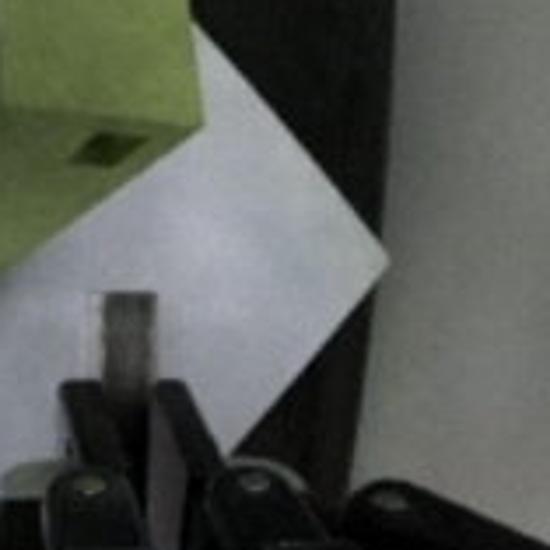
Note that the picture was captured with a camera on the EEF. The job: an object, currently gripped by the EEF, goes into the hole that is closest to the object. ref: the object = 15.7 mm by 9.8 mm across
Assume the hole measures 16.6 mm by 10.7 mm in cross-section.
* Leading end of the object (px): [118, 291]
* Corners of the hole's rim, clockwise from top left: [61, 164], [98, 131], [152, 137], [112, 168]
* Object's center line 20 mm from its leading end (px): [117, 404]
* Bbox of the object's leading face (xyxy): [79, 289, 159, 293]
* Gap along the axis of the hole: 27 mm
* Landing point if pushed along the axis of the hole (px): [106, 151]

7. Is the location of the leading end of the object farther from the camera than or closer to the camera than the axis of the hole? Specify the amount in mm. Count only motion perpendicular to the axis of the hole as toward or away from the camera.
0 mm

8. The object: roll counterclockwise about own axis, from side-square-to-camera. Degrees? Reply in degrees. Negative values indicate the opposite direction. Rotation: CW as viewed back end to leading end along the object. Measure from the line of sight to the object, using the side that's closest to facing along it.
-17.5

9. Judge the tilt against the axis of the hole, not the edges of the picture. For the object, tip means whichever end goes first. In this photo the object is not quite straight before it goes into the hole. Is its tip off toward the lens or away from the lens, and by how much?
Toward the lens, 10.4°

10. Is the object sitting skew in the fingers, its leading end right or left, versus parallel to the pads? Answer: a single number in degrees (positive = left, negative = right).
0.4
